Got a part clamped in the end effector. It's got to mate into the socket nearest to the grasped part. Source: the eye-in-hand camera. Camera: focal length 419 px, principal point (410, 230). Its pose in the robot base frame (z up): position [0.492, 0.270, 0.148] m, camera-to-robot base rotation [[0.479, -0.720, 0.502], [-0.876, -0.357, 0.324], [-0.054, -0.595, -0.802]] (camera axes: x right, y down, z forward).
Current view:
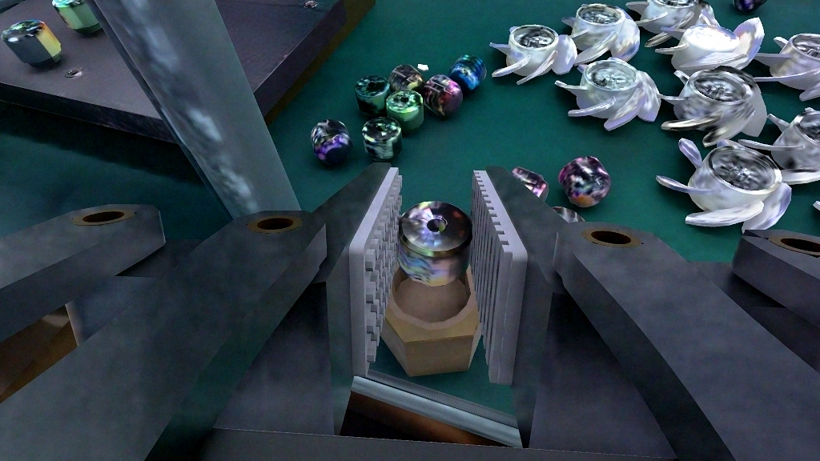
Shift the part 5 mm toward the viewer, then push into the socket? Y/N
No. That move goes the wrong way. Tilt the part's back end 4 degrees to the left and 6 degrees toward the viewer, pivoting on its lower end. Move the part 5 mm away from the viewer. Then slide it straight in.

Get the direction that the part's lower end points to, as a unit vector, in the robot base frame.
[-0.13, 0.01, -0.99]

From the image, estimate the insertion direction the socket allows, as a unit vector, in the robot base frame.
[0.00, 0.00, -1.00]

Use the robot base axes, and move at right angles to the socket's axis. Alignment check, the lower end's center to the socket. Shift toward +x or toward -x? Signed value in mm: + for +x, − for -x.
4

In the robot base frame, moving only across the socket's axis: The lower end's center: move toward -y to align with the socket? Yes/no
No

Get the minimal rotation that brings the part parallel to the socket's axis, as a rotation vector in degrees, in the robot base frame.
[0, -7, 0]

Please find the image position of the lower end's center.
(432, 267)

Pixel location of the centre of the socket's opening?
(431, 285)

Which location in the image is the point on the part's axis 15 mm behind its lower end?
(435, 229)

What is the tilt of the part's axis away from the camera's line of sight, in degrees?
38 degrees

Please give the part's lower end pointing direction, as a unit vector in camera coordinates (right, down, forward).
[-0.01, 0.68, 0.73]

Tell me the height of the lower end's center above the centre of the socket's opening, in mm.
20 mm

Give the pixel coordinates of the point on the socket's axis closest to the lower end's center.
(430, 251)

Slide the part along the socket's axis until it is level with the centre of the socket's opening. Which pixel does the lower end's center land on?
(433, 300)

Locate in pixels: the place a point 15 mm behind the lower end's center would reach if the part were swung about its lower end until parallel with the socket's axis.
(431, 235)
